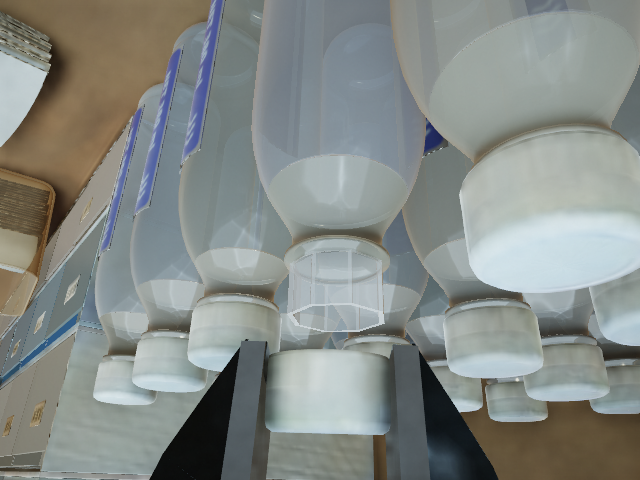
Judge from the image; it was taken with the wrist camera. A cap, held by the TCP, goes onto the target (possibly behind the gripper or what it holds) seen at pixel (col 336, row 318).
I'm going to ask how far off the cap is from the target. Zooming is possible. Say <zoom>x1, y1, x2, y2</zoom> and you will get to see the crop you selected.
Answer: <zoom>220, 280, 420, 480</zoom>
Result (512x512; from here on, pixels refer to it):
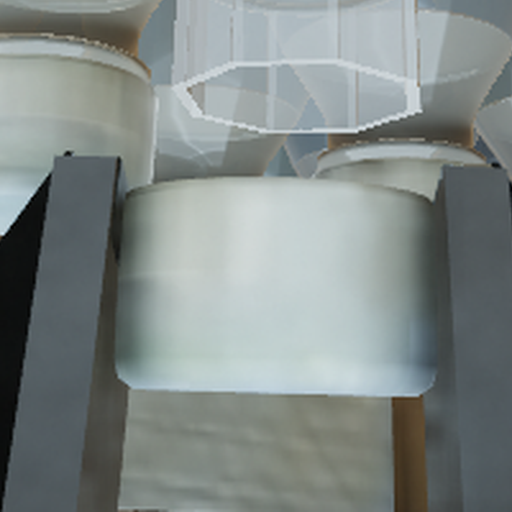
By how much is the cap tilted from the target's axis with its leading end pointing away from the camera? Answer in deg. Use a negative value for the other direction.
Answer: -5
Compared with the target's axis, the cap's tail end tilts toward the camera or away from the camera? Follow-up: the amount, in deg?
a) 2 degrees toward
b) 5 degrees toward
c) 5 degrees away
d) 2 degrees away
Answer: c
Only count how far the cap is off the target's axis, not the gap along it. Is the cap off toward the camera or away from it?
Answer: away
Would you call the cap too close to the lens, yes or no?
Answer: No
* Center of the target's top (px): [298, 99]
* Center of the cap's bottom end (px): [278, 202]
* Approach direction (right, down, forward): [0.02, -0.89, 0.45]
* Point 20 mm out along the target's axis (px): [296, 297]
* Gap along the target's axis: 10 mm
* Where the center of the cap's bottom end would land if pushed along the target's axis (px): [279, 106]
